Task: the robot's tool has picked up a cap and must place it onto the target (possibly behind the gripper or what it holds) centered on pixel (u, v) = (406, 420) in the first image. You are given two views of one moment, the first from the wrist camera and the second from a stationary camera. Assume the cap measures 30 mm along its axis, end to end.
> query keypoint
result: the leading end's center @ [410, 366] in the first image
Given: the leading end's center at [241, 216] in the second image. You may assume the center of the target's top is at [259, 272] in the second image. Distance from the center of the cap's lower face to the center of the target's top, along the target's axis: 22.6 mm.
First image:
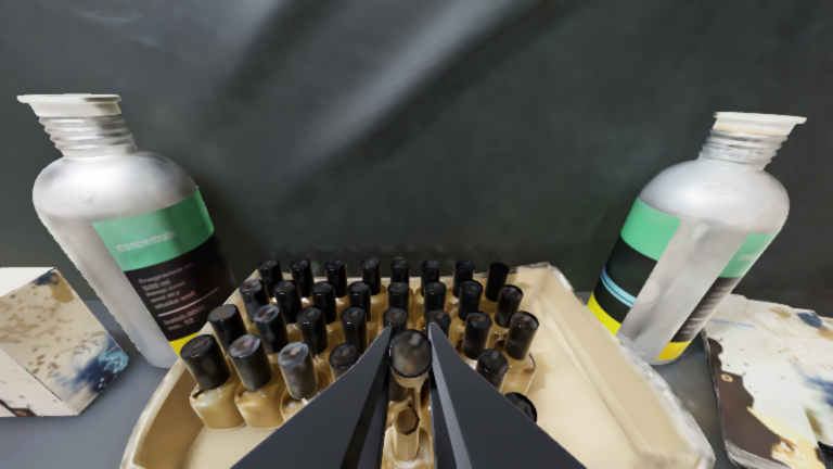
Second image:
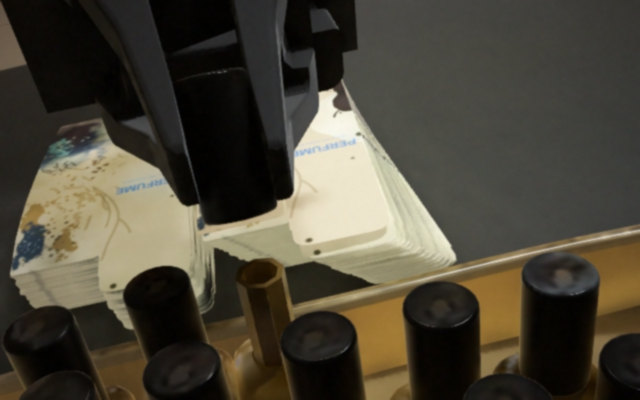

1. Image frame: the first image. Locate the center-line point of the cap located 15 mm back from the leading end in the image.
[410, 360]
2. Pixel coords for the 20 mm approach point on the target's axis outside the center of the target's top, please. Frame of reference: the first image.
[406, 393]
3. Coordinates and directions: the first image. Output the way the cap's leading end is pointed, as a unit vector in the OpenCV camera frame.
[-0.02, 0.58, 0.81]
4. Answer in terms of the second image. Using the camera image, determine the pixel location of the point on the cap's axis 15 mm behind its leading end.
[224, 145]
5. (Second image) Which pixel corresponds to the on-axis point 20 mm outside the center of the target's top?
[243, 201]
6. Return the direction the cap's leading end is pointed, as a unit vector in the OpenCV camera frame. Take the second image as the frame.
[0.22, 0.97, 0.13]
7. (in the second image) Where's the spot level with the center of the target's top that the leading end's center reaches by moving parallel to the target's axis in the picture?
[260, 299]
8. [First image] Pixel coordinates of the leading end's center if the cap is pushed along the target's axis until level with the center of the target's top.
[409, 396]
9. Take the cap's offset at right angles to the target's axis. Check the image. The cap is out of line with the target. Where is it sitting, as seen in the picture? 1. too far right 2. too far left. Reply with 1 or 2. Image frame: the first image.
1
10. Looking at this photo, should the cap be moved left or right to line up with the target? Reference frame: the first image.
It should be moved left.
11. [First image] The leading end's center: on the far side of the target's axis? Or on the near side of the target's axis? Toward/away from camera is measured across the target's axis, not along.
Far side
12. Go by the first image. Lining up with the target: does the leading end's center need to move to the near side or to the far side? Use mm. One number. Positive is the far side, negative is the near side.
-9.9
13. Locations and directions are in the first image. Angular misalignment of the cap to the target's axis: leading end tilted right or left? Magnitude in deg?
0 deg
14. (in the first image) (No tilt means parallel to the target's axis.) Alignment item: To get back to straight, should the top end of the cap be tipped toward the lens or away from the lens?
The top end should be tipped 25° away from the lens.
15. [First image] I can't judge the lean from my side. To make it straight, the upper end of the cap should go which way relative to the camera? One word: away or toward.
away
